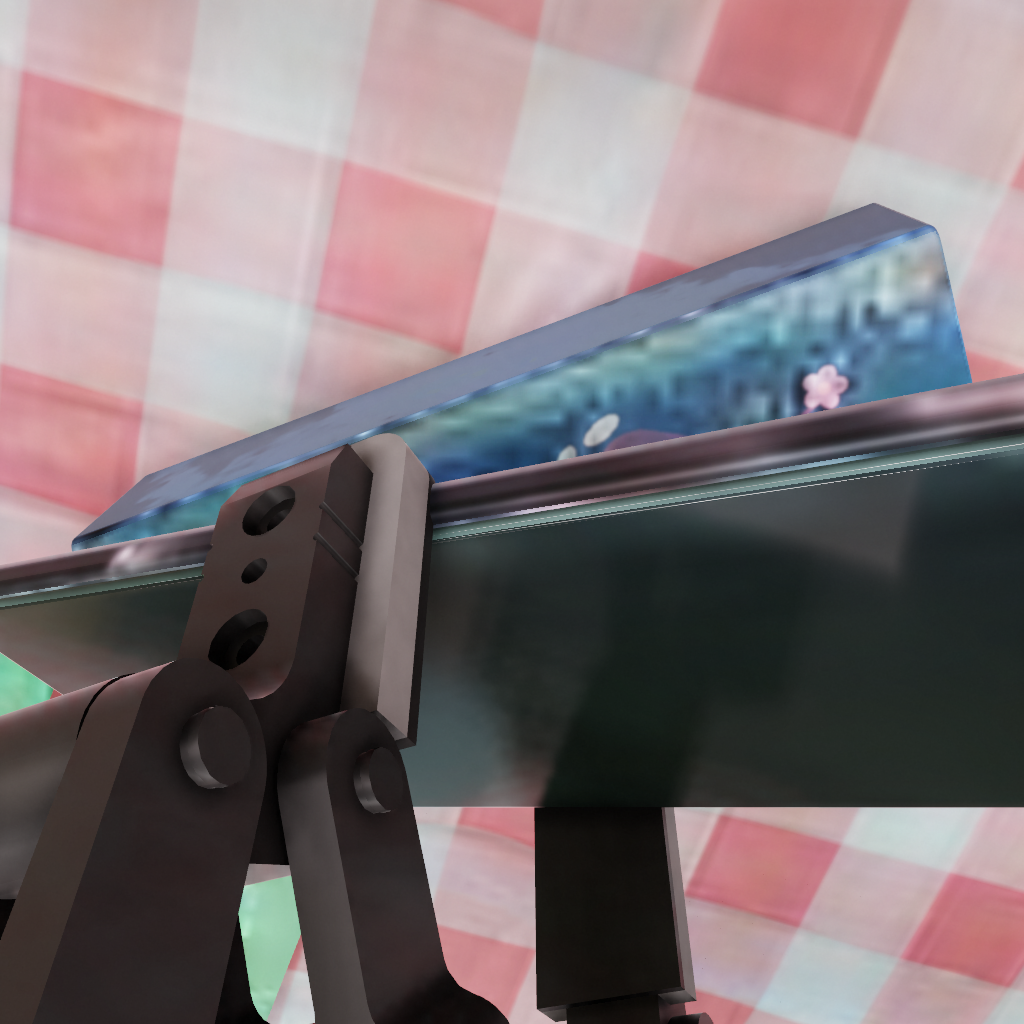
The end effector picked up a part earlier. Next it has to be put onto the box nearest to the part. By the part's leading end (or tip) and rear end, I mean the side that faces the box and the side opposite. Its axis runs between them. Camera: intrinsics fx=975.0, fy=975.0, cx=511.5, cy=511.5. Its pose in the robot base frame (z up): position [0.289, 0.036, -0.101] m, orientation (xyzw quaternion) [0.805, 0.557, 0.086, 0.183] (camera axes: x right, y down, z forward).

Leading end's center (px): (504, 650)
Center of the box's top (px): (521, 542)
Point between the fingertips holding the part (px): (495, 644)
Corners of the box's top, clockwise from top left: (66, 545), (942, 226), (1010, 538), (207, 777)
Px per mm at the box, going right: 5.6
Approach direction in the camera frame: [0.07, -0.39, 0.92]
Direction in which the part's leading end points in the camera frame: [0.20, -0.77, 0.60]
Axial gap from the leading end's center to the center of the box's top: 37 mm
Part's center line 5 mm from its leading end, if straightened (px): (501, 669)
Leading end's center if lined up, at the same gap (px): (506, 651)
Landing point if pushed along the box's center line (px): (519, 541)
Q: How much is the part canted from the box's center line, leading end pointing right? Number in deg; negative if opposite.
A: +5
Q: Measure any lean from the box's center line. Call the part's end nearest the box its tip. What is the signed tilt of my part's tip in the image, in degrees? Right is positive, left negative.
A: 5°
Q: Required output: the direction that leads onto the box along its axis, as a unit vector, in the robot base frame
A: [0.00, 0.00, -1.00]
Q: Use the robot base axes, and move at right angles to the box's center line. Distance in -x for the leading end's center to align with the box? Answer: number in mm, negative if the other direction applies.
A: 0
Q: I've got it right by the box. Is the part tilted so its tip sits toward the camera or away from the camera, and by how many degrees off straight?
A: Tip toward the camera, 29°
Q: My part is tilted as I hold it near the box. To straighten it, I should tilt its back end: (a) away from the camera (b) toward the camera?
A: b
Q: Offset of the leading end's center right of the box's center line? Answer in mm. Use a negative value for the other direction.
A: 0
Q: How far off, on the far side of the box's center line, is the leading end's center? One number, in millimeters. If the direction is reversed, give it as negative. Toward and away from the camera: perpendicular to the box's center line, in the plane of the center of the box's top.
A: 0
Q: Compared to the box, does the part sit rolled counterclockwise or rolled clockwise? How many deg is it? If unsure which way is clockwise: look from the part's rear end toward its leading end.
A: 1° counterclockwise
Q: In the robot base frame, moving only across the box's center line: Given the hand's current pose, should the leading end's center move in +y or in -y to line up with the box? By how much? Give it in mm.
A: 0 mm
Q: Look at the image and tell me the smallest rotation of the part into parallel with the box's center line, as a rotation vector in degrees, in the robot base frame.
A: [-18, -24, 0]
